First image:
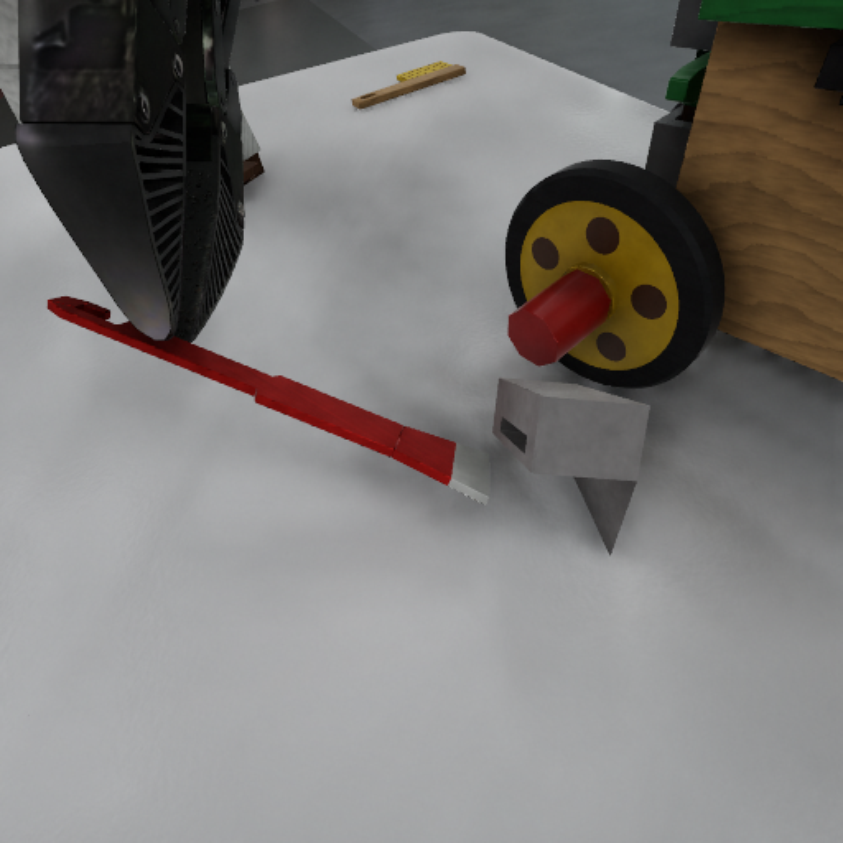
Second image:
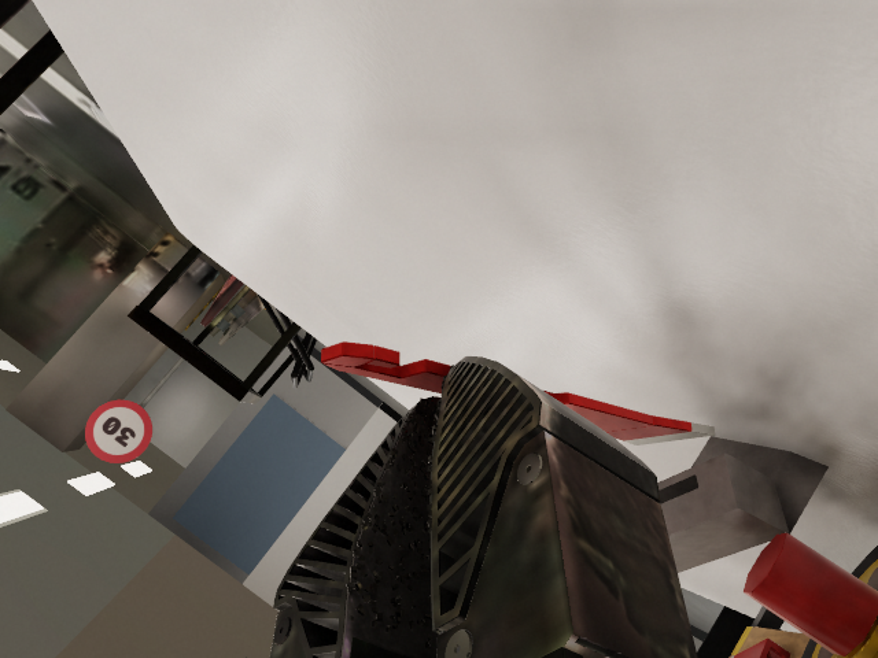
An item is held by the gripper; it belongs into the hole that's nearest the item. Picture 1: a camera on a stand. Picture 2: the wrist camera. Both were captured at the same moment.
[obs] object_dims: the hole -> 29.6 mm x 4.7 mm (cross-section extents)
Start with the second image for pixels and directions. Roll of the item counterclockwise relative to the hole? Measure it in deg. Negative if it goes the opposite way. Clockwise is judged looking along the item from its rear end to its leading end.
-15

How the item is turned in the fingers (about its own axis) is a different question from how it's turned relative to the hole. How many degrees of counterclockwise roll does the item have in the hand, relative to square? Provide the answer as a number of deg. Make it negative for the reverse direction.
-22

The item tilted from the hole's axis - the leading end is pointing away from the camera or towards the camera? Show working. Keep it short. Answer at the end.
Leading end at [673, 436]
50 mm back along its center line: [588, 415]
If it were straight, that would be at [567, 376]
The difference has a component of 30.2 px towards the camera
At about 2.27 px/mm, that's 30.2 / 2.27 = 13.3 mm
Its rear end leans asin(13.3 / 50) = 15° that way, so its leading end points away from the camera
Answer: away

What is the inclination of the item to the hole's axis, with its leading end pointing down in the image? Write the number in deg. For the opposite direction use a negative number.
-8

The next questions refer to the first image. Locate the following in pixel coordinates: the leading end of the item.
[488, 477]

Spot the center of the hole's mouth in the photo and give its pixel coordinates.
[512, 433]

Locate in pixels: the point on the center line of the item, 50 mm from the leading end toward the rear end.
[337, 416]

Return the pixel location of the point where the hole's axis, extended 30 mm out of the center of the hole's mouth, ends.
[405, 424]

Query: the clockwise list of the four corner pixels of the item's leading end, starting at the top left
[489, 453], [490, 497], [485, 505], [486, 460]

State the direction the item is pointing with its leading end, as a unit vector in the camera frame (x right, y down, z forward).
[0.92, 0.38, 0.04]

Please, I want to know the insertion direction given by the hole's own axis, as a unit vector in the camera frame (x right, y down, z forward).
[0.99, 0.08, 0.07]

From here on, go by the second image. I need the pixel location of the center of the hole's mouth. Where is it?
[658, 497]

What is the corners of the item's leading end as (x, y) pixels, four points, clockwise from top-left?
[635, 437], [714, 426], [715, 435], [636, 445]

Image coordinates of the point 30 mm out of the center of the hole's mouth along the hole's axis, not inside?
[595, 466]

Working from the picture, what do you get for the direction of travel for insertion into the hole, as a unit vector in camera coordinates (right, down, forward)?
[0.78, 0.42, 0.46]

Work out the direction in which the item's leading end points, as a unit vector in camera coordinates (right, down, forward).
[0.70, 0.22, 0.68]

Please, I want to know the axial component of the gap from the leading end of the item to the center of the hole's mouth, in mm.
2.7 mm

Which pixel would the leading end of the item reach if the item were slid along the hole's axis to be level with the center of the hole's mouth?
[679, 439]

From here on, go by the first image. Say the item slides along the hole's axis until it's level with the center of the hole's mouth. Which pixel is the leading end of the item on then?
[496, 478]

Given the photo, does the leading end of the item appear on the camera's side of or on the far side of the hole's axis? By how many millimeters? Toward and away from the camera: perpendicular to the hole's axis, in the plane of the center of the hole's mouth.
far side, 15.1 mm

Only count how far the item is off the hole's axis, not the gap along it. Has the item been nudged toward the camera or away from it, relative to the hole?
Away from it
